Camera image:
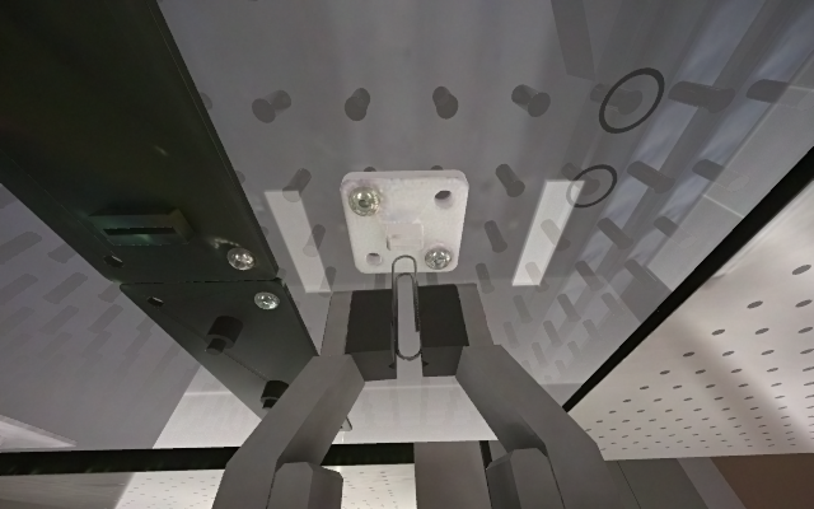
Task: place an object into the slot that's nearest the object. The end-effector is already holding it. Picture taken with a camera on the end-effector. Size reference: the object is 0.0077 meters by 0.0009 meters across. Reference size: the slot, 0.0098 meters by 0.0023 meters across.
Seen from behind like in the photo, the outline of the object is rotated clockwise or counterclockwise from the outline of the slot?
counterclockwise

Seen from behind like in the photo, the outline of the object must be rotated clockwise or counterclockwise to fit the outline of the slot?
clockwise

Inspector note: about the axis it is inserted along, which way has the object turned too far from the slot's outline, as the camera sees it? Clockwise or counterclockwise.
counterclockwise

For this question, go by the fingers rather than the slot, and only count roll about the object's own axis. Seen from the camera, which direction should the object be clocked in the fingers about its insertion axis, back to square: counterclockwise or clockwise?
clockwise

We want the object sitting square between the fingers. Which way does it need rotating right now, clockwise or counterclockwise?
It needs rotating clockwise, by 6°.
